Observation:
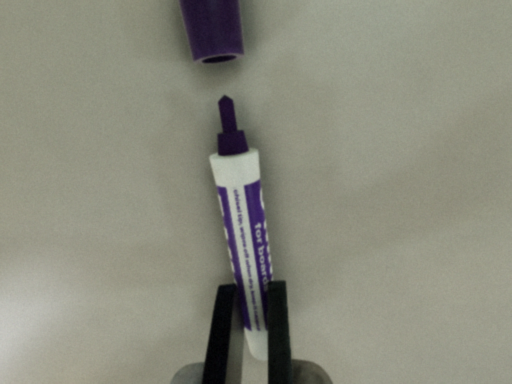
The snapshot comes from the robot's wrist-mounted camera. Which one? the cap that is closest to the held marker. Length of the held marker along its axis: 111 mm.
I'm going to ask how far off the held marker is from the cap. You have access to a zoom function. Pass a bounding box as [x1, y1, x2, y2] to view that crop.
[130, 30, 310, 210]
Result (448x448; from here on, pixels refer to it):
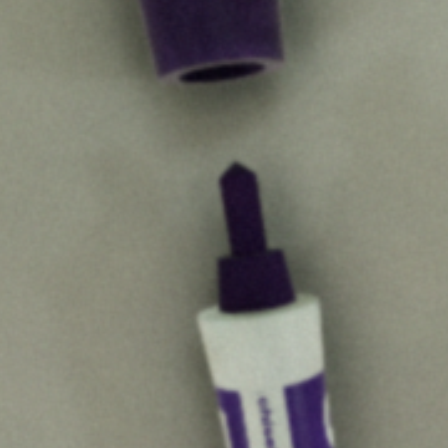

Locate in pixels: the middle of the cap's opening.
(222, 73)

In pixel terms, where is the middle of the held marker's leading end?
(234, 160)

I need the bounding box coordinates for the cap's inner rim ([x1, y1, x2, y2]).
[178, 63, 265, 82]

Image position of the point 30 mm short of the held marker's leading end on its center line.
(269, 379)

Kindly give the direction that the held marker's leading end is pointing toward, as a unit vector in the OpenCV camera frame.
[-0.13, -0.94, -0.32]

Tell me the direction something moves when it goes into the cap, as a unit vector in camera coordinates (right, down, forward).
[-0.14, -0.93, -0.34]

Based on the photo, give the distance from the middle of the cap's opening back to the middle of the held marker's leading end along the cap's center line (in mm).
10 mm

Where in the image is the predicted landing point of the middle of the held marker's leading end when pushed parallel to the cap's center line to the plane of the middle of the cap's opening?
(219, 70)

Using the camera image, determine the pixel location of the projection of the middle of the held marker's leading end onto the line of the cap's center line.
(237, 160)

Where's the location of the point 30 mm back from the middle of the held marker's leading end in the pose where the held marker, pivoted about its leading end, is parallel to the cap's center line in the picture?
(272, 377)

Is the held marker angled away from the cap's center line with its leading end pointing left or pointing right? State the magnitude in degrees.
right, 0.7 degrees

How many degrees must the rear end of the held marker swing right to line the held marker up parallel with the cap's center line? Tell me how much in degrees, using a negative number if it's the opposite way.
0.7
